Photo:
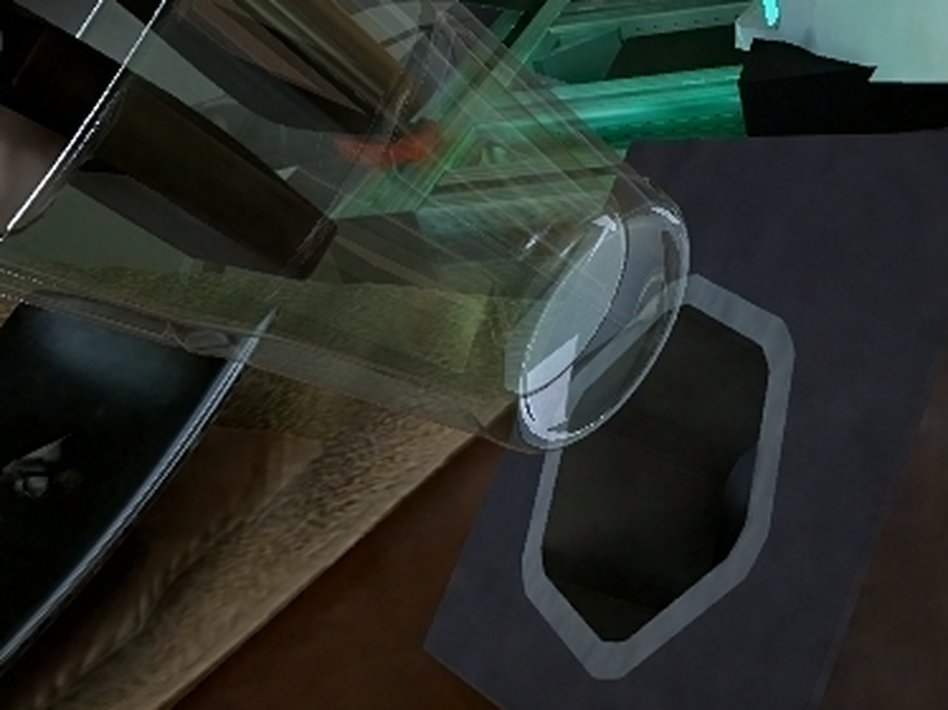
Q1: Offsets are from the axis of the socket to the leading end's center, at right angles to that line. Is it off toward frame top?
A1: Yes
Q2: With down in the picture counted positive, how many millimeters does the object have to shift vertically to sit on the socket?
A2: 14 mm
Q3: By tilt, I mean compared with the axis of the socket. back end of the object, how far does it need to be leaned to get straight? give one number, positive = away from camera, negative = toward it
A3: -2°
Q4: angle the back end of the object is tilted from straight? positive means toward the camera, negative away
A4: -2°
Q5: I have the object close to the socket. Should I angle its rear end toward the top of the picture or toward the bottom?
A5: Bottom
